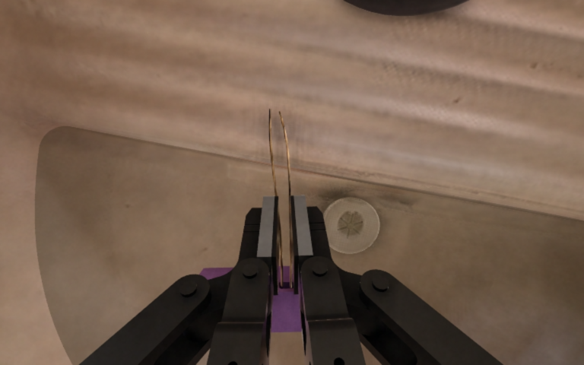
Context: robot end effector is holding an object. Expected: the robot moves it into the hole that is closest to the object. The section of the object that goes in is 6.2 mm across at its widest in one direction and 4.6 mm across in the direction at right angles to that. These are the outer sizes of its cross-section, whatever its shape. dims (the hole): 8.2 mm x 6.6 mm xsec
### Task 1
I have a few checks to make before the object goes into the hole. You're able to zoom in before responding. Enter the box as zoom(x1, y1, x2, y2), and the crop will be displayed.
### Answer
zoom(220, 220, 320, 320)
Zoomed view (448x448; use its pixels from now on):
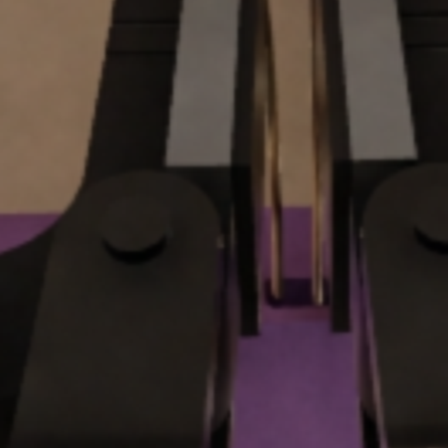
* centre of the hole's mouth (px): (299, 292)
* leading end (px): (297, 296)
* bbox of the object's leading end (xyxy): [272, 286, 323, 306]
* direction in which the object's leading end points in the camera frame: [0.05, 0.99, 0.13]
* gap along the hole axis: 0.9 mm
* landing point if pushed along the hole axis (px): (298, 304)
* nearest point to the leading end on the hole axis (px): (298, 284)

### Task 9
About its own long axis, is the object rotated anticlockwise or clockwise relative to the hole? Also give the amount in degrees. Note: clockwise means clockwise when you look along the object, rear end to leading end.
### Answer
Hard to tell from this view: probably between 14° clockwise and 14° anticlockwise. I'd look again from closer, or from another side.

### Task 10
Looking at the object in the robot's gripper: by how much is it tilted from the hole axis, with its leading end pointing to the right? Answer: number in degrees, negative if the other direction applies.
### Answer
1

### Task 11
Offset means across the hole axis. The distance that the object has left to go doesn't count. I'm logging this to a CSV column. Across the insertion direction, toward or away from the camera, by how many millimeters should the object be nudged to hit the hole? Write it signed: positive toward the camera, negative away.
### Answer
-2.6

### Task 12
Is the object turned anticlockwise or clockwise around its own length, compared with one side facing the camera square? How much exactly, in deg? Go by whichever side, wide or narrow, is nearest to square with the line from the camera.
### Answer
Hard to tell from this view: somewhere between 18° clockwise and 11° anticlockwise. I'd look again from closer, or from another side.

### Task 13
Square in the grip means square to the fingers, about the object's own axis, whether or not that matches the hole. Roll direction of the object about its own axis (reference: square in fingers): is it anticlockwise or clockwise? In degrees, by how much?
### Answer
Can't tell exactly from this view: probably between 15° clockwise and 14° anticlockwise. I'd look again from closer, or from another side.
